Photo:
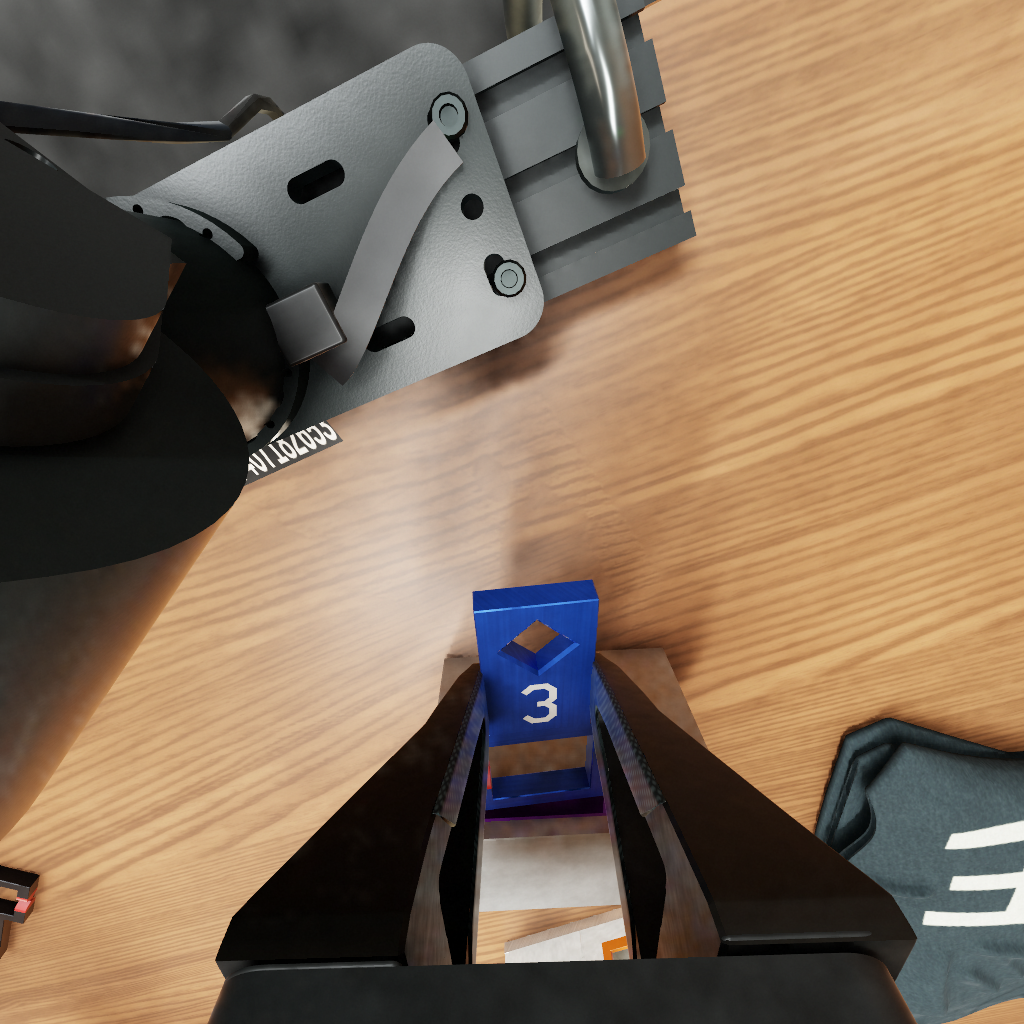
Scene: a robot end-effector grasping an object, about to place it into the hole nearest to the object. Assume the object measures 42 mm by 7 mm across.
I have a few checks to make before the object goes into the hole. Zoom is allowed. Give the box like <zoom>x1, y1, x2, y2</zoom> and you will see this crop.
<zoom>310, 510, 750, 950</zoom>
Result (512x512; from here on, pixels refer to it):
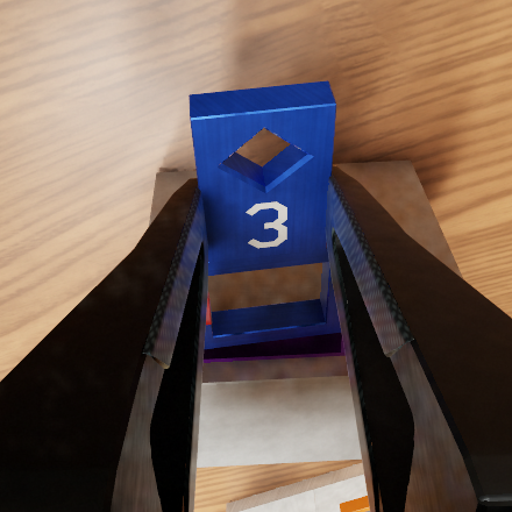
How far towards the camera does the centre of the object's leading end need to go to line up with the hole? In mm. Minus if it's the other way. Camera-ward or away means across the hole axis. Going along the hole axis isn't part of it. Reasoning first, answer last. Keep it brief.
Leading end at (268, 328), hole at (267, 342)
Gap along the axis ≈ 4.9 mm
Pushed straight in, it lands at (268, 340)
Its miss has a component of 1.8 px further from the camera
Scale that way ≈ 3.38 px/mm
Offset = 1.8 / 3.38 = 0.5 mm
Answer: 0.5
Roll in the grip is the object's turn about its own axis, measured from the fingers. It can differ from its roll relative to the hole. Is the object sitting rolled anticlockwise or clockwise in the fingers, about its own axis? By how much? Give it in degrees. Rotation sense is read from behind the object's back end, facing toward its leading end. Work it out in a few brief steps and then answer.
Across its leading end, its midline runs from (191, 337) to (343, 319)
Square in the fingers, that would run from (191, 331) to (344, 325)
So it's rolled about 5° anticlockwise
Answer: anticlockwise, 5 degrees
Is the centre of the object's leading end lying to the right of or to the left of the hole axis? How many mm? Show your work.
Leading end at (268, 328), hole at (267, 342)
Gap along the axis ≈ 4.9 mm
Pushed straight in, it lands at (268, 340)
Its miss has a component of 0.9 px to the right
Scale that way ≈ 3.6 px/mm
Offset = 0.9 / 3.6 = 0.2 mm
Answer: right, 0.2 mm
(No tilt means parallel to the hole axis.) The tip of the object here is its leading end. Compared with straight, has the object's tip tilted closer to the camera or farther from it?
Farther from the camera.
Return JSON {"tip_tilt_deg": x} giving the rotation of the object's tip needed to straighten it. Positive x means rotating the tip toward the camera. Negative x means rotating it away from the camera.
{"tip_tilt_deg": 10}
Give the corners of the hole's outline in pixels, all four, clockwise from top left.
(191, 333), (341, 325), (347, 352), (189, 360)
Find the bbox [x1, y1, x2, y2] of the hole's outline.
[189, 325, 347, 360]
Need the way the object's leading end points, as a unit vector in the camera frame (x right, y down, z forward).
[0.05, 0.83, 0.56]
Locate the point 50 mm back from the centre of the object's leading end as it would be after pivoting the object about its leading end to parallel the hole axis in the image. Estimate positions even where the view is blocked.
(264, 187)
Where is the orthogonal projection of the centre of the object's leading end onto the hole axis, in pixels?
(267, 330)
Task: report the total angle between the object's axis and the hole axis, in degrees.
10 degrees
